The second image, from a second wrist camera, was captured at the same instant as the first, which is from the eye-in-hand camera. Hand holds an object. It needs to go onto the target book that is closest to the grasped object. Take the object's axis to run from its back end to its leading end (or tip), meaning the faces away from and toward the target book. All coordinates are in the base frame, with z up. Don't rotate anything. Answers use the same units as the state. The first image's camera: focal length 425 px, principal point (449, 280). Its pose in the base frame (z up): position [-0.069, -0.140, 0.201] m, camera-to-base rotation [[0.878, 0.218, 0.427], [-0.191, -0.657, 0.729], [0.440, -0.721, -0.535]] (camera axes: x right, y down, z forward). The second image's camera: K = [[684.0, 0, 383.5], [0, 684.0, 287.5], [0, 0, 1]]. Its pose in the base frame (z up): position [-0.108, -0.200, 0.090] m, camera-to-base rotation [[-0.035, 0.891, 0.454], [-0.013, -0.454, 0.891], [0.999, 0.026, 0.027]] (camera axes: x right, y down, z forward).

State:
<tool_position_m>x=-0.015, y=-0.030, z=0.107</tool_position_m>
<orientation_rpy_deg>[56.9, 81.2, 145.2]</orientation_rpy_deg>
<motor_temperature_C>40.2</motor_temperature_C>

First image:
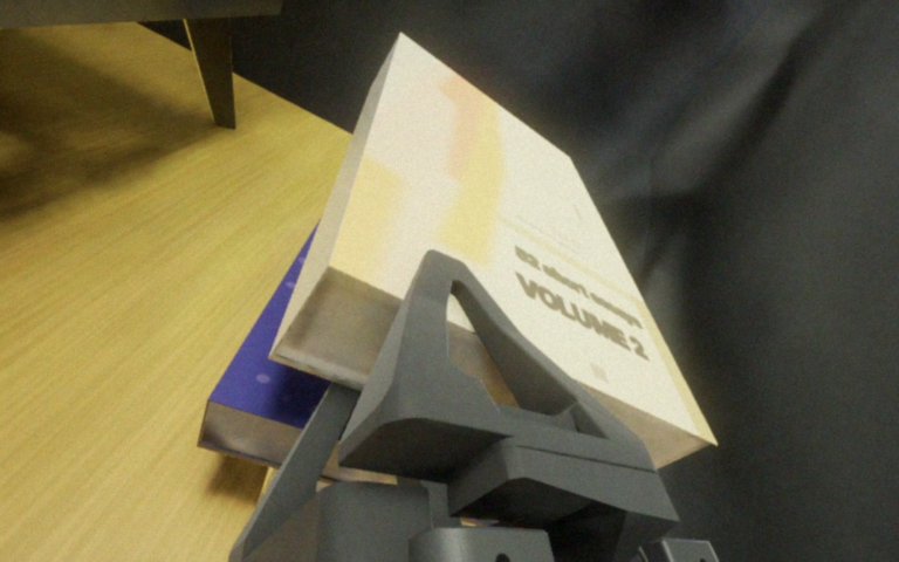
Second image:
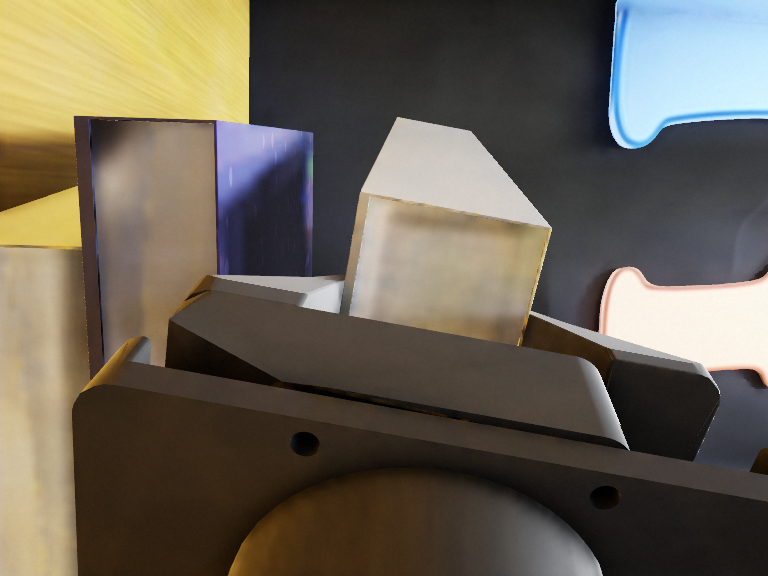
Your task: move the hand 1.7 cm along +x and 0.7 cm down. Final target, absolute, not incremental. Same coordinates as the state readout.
x=0.002, y=-0.030, z=0.100

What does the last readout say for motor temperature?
40.2 C
